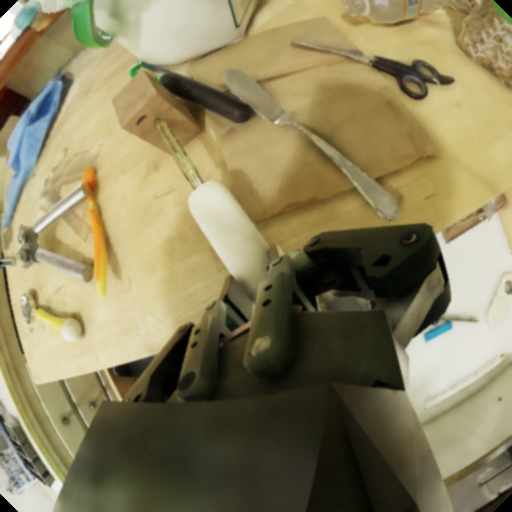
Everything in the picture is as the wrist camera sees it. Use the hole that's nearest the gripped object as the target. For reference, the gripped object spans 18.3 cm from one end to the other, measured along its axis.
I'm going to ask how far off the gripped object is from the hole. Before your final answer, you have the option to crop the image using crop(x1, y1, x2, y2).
crop(100, 80, 200, 180)
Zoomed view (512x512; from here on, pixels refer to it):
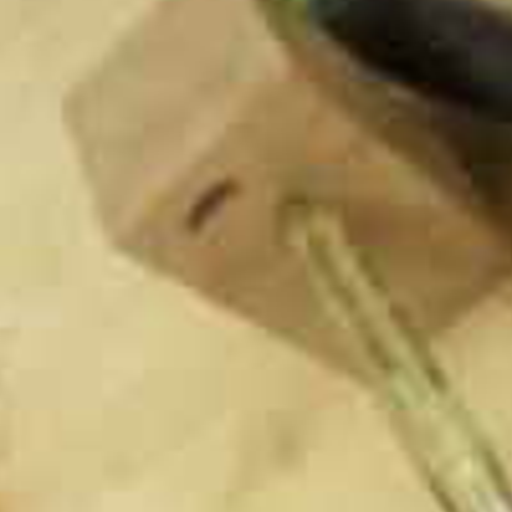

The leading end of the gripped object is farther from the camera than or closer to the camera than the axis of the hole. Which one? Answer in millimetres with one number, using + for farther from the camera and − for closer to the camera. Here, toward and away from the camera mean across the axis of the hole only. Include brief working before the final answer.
Leading end at (279, 195), hole at (208, 203)
Gap along the axis ≈ 3.5 mm
Pushed straight in, it lands at (272, 182)
Its miss has a component of 12.2 px farther from the camera
Scale that way ≈ 4.86 px/mm
Offset = 12.2 / 4.86 = 2.5 mm
Final answer: 2.5

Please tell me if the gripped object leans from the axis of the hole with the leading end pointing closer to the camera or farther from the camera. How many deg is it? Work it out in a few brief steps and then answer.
Leading end at (279, 195)
50 mm back along its center line: (440, 440)
If it were straight, that would be at (400, 419)
The difference has a component of 43.9 px farther from the camera
At about 4.51 px/mm, that's 43.9 / 4.51 = 9.7 mm
Its tail end leans asin(9.7 / 50) = 11° that way, so its leading end points closer to the camera
Final answer: 11° closer

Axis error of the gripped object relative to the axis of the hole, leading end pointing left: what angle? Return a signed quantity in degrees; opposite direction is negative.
4
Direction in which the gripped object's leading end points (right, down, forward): [-0.56, -0.83, -0.05]
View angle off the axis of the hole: 40°
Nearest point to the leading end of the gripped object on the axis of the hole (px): (214, 216)
